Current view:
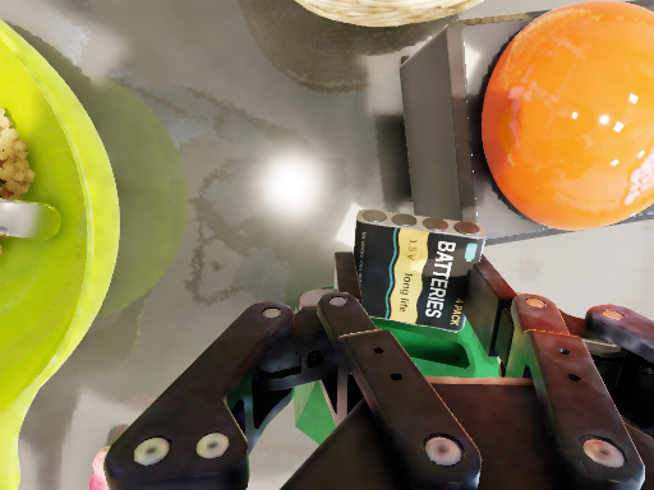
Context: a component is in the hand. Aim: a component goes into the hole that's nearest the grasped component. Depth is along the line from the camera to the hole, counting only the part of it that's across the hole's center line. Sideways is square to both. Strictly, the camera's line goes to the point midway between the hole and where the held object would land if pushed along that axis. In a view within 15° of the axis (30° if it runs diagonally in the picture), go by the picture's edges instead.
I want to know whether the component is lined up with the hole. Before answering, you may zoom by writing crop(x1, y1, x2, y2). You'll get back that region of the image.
crop(310, 180, 550, 420)
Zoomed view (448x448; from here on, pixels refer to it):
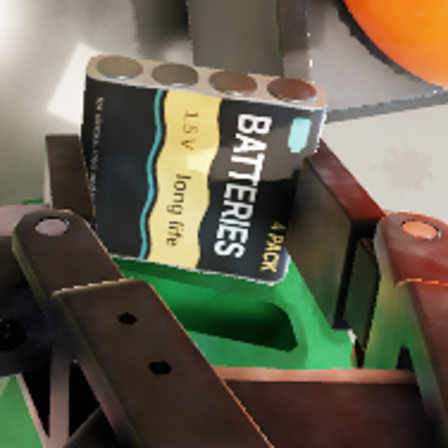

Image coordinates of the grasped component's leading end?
(176, 253)

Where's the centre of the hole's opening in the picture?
(193, 307)

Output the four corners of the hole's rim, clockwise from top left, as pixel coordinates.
(88, 262), (286, 306), (301, 354), (91, 310)

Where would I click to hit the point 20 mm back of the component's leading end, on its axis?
(188, 177)

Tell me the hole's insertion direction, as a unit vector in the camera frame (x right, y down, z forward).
[-0.28, 0.77, 0.57]

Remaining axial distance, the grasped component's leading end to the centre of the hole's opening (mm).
7.3 mm

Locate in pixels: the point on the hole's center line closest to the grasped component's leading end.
(207, 285)

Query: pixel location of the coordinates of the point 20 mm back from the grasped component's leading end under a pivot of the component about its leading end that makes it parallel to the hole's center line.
(214, 186)

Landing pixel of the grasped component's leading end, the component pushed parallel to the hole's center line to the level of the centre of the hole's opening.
(164, 276)

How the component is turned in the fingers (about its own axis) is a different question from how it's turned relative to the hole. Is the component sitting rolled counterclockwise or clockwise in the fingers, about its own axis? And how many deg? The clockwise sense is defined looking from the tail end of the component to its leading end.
14° clockwise

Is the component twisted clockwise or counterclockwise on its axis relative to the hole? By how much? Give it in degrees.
14° clockwise

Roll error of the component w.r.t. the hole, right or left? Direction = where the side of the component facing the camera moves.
Left

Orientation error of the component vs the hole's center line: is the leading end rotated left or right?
Right

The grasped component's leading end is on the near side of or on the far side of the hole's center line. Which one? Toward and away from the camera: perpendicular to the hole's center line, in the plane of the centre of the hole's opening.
Far side

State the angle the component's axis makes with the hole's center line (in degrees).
16
